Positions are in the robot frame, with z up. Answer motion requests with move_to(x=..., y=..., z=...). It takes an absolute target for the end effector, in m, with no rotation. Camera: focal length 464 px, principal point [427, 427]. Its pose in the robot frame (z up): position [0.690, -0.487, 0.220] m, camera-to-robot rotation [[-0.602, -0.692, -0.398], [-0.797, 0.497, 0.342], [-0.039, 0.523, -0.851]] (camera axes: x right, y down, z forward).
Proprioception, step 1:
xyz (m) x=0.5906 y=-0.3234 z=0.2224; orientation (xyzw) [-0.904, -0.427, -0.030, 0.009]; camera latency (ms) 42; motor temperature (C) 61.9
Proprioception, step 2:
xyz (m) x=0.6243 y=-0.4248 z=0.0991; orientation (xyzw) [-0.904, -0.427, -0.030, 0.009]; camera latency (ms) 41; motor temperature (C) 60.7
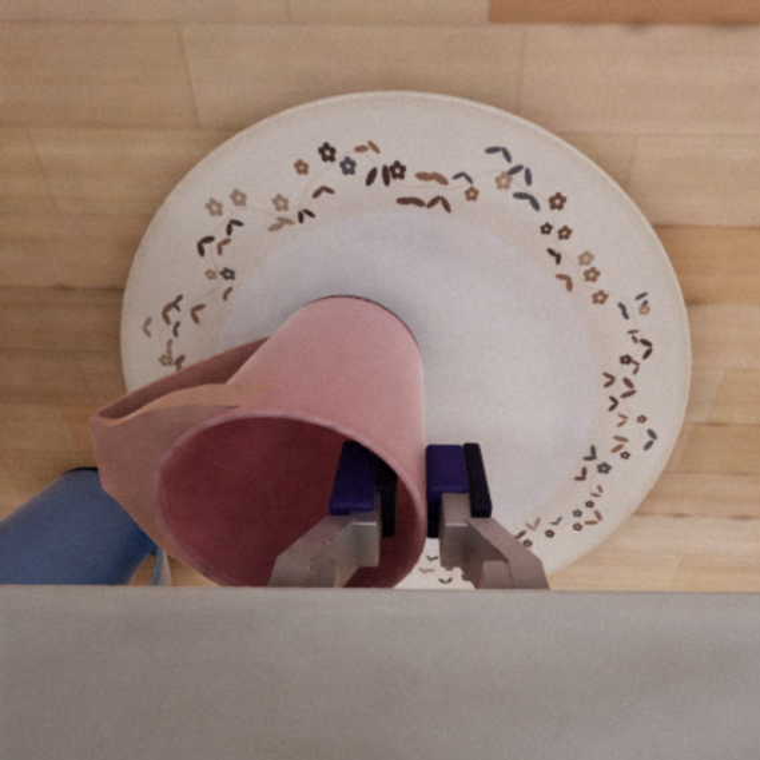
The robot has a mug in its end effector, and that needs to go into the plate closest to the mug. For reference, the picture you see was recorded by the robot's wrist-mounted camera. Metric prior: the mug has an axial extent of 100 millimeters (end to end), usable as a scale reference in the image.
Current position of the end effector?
x=0.6243 y=-0.4248 z=0.0991
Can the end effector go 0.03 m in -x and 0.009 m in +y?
move_to(x=0.5943, y=-0.4158, z=0.0991)
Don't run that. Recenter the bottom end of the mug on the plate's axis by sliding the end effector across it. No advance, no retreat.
move_to(x=0.5835, y=-0.4227, z=0.0991)
